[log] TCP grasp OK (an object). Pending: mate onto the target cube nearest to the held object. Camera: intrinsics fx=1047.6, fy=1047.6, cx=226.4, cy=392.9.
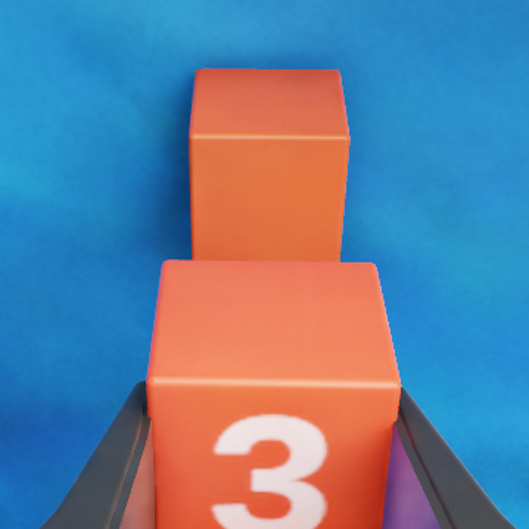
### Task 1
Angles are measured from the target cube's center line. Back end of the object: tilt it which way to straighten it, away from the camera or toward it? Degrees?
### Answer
Away from the camera, 5°
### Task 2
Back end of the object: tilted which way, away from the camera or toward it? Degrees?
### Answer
Toward the camera, 5°
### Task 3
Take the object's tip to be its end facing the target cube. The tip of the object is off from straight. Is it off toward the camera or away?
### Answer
away
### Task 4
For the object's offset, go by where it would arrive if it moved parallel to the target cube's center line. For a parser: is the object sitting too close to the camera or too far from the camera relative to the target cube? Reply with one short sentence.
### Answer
It is too close to the camera.
